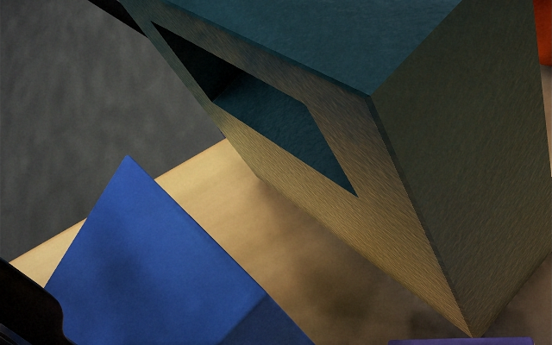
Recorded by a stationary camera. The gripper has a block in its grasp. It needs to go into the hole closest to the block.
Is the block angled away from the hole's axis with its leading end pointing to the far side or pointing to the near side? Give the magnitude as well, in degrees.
Far side, 1°
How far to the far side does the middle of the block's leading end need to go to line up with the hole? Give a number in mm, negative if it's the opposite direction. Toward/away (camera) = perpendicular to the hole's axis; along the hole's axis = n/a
-4.5
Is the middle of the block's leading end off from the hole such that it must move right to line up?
No
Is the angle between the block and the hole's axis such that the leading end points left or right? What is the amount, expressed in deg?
Right, 2°
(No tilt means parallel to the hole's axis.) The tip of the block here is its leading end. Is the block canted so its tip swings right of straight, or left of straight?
Right
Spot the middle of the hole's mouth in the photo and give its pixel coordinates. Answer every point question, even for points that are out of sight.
(246, 102)
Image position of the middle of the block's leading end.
(217, 244)
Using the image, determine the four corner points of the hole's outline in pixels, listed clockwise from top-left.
(148, 19), (304, 103), (359, 198), (211, 101)
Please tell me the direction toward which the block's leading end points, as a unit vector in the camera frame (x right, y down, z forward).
[0.71, -0.69, 0.18]
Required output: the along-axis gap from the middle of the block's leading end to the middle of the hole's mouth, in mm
34.8 mm
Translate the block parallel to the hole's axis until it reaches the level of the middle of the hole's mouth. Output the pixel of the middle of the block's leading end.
(299, 159)
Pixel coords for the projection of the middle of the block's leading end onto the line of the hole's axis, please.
(159, 188)
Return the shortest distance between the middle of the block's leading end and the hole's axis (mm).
23.2 mm
